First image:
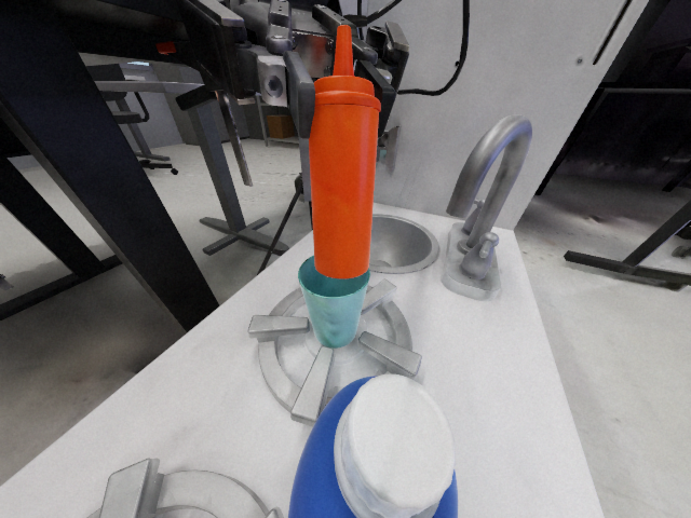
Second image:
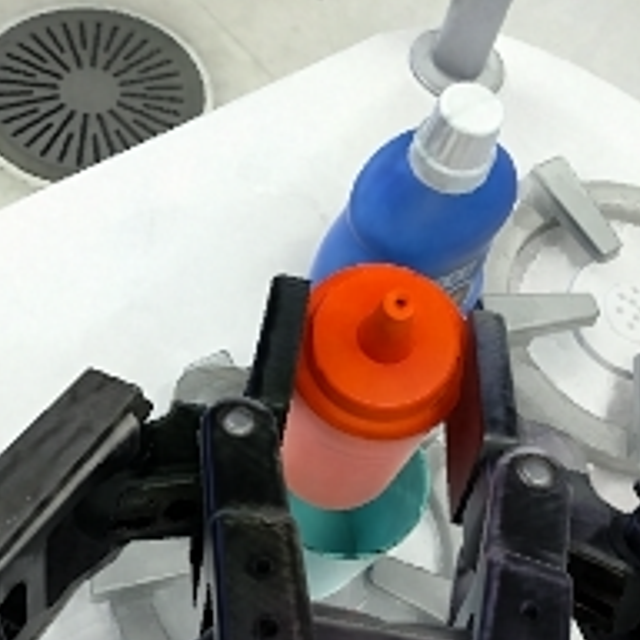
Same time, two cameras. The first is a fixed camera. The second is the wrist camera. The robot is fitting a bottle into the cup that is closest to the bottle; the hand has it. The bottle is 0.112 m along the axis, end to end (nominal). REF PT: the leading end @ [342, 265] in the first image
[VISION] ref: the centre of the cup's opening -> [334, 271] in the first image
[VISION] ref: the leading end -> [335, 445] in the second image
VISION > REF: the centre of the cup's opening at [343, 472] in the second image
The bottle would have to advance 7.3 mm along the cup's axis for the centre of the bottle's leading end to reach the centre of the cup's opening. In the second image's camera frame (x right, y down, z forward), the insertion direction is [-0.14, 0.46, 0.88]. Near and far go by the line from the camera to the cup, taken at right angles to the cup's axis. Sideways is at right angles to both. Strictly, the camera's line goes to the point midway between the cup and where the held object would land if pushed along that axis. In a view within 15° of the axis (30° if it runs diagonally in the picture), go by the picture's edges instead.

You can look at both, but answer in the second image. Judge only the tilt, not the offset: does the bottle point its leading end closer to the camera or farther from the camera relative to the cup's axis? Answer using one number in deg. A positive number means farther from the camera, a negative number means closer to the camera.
12
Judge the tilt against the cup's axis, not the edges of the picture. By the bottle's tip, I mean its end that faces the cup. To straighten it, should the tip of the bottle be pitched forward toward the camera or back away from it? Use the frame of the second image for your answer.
The tip should be pitched forward toward the camera.
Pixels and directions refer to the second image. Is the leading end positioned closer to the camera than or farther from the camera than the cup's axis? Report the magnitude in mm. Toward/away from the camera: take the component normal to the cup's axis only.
3 mm farther
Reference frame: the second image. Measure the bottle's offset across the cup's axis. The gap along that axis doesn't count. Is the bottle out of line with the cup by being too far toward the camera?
No
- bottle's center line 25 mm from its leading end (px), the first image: [342, 228]
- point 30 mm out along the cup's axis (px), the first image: [333, 233]
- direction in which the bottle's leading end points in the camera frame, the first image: [-0.01, 0.90, 0.44]
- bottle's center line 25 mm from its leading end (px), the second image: [345, 424]
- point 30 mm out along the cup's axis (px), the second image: [366, 429]
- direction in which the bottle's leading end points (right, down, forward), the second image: [-0.05, 0.30, 0.95]
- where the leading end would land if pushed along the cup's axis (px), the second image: [330, 456]
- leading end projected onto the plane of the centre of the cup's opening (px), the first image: [341, 273]
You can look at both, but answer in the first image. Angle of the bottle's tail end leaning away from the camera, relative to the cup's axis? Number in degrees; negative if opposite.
12
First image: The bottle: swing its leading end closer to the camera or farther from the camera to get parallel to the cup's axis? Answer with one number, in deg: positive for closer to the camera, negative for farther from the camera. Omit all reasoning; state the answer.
-12
